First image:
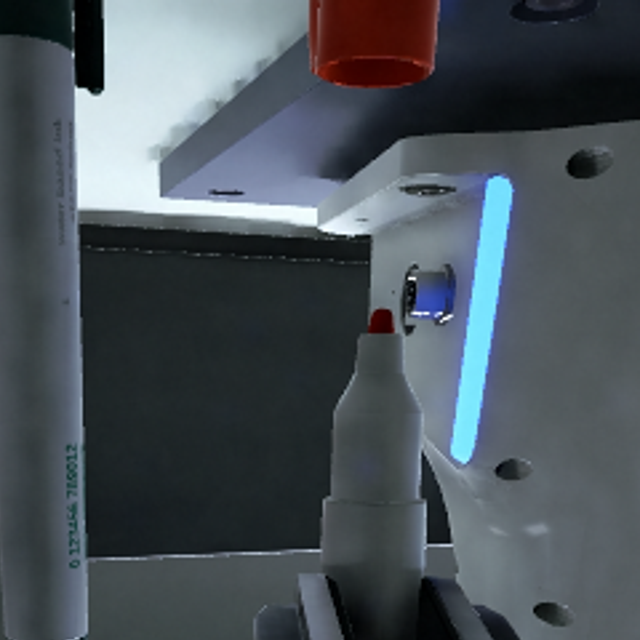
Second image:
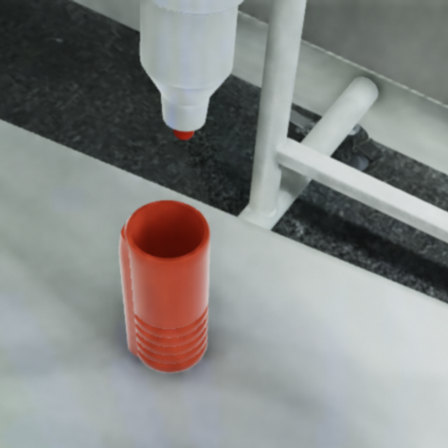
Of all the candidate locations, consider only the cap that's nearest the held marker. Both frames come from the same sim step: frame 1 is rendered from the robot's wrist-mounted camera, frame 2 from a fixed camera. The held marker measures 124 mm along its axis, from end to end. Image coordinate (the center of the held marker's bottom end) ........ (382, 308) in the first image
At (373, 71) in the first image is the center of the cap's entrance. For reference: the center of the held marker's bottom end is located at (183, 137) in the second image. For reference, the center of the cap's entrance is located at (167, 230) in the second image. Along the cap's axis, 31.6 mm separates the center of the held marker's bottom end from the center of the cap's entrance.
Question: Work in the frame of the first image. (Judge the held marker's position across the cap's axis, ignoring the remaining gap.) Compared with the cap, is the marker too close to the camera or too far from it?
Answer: Too far
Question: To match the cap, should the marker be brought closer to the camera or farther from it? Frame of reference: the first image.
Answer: Closer
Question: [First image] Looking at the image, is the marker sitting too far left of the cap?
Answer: No
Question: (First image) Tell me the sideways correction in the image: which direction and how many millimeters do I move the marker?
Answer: Left, 3.2 mm
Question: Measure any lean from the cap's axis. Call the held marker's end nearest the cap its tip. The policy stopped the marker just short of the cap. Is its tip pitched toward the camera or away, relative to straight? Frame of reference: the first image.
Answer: Its tip is pitched away from the camera.
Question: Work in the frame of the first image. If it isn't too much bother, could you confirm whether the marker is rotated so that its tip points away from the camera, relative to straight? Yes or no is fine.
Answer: Yes
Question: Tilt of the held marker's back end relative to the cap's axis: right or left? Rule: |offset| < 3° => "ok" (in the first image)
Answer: ok
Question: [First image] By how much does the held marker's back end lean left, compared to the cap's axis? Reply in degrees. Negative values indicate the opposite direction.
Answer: -1
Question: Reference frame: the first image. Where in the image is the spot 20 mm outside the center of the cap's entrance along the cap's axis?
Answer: (365, 224)
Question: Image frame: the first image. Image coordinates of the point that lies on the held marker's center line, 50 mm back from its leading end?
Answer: (369, 616)
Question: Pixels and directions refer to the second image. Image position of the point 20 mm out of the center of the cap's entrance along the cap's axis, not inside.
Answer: (167, 161)
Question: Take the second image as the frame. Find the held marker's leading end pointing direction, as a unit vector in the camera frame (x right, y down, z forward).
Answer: [-0.21, 0.64, 0.74]
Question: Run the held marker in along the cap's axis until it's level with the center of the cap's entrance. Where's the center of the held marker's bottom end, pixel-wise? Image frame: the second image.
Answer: (181, 250)
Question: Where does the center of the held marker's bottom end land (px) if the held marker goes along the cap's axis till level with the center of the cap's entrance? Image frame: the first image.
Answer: (395, 80)
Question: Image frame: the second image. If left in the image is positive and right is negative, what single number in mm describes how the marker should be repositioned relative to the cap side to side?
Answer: +2.8 mm
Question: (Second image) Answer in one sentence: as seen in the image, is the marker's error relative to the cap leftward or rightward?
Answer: Its error is rightward.
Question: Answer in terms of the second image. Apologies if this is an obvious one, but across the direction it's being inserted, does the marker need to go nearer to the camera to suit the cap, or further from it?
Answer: further
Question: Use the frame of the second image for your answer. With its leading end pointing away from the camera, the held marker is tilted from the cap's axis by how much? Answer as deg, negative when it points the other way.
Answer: -4
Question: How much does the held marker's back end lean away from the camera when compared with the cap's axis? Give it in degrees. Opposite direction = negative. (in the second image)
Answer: 4
